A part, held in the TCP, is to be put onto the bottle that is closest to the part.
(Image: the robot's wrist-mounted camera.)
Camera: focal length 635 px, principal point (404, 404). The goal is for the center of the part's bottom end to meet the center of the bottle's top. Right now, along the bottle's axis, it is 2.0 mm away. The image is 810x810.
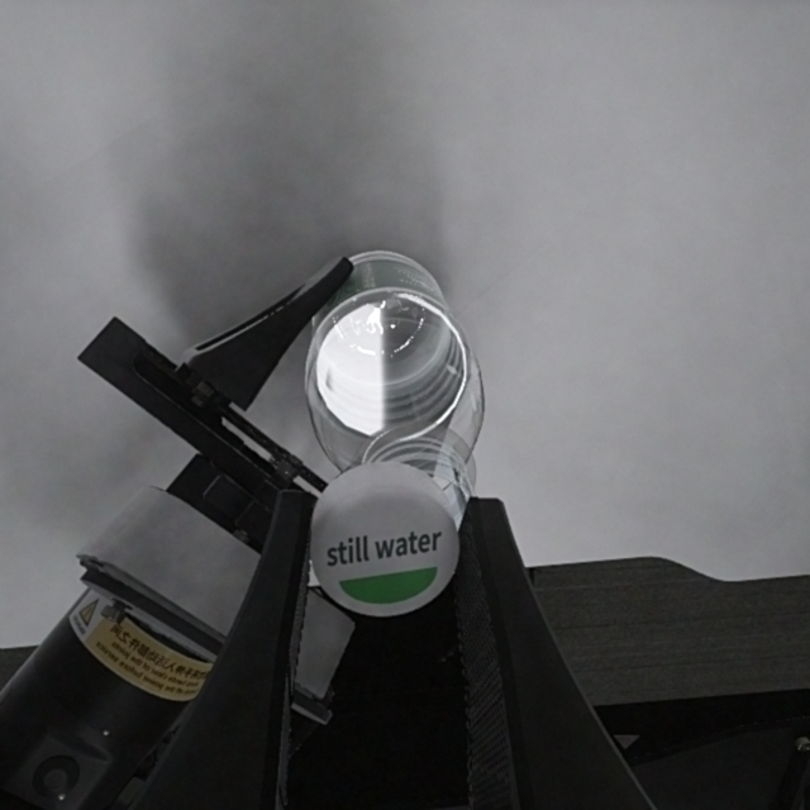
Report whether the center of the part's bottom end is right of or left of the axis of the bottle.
left
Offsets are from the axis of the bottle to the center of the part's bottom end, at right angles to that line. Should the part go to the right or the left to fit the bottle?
It should go to the right.
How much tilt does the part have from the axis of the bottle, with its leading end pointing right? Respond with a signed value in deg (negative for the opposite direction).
0
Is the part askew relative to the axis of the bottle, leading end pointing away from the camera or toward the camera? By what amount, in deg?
5 deg away
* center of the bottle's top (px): (420, 518)
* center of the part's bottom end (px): (383, 525)
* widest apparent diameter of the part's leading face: 141 px
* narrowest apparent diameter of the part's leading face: 124 px
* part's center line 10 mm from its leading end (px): (385, 550)
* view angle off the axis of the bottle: 34 deg
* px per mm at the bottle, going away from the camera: 3.7
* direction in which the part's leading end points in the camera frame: [-0.08, -0.32, 0.94]
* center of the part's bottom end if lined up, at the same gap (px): (421, 523)
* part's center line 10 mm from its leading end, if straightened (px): (385, 553)
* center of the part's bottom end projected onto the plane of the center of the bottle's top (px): (382, 520)
